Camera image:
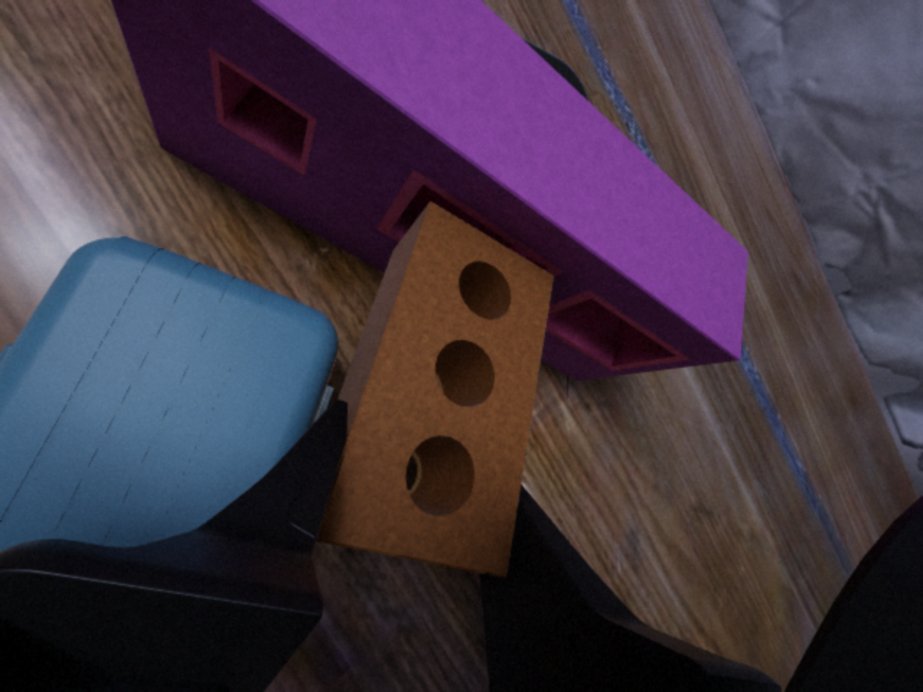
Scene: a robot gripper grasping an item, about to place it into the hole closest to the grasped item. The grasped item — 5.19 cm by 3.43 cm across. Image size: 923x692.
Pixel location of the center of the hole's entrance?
(465,249)

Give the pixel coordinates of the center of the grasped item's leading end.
(471,262)

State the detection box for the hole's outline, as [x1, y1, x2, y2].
[389, 183, 547, 295]

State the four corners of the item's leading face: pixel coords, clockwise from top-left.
(431,199), (555,275), (500,306), (393,250)

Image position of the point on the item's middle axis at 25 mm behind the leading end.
(456,319)

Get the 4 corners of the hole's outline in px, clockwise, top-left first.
(423,183), (547,268), (495,295), (389,231)

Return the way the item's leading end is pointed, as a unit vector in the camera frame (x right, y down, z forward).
[0.22, -0.89, 0.40]

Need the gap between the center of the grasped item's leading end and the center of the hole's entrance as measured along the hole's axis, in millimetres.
4.6

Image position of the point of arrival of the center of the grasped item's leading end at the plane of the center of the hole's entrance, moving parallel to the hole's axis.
(475,252)

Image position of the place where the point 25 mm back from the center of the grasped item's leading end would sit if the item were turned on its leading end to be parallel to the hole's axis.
(450,319)

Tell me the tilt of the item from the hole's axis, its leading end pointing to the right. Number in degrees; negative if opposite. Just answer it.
-5

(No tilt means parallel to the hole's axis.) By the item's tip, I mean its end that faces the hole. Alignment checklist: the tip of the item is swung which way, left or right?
left

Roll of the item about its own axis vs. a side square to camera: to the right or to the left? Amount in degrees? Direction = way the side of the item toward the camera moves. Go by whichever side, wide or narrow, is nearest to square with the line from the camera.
23° right

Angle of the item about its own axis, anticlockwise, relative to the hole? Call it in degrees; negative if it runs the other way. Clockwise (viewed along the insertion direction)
0

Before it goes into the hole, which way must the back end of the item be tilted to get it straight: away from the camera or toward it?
The back end must be tilted 4° away from the camera.
